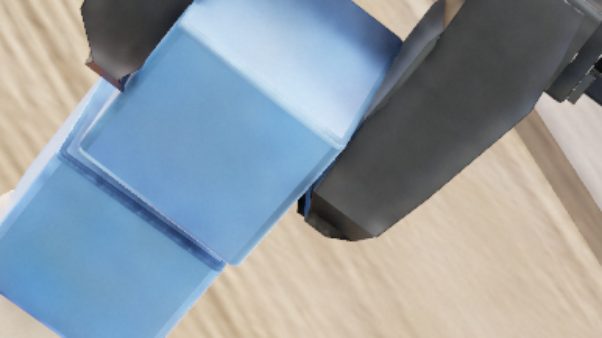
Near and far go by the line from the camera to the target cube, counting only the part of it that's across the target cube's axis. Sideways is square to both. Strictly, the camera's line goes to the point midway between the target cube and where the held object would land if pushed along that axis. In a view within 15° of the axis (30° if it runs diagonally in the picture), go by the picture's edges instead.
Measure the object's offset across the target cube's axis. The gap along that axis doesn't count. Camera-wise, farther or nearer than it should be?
Nearer
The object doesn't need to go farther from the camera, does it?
Yes, it does.
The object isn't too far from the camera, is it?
No, it isn't.
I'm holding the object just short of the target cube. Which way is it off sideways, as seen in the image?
Right.
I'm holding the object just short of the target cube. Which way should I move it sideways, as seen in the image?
Left.
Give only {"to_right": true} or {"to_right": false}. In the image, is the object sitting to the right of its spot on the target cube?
{"to_right": true}
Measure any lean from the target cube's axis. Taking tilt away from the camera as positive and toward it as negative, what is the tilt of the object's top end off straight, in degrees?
-2.2°
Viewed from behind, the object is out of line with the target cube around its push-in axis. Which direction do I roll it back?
Counterclockwise
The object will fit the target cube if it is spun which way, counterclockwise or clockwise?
counterclockwise
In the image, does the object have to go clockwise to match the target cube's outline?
No.
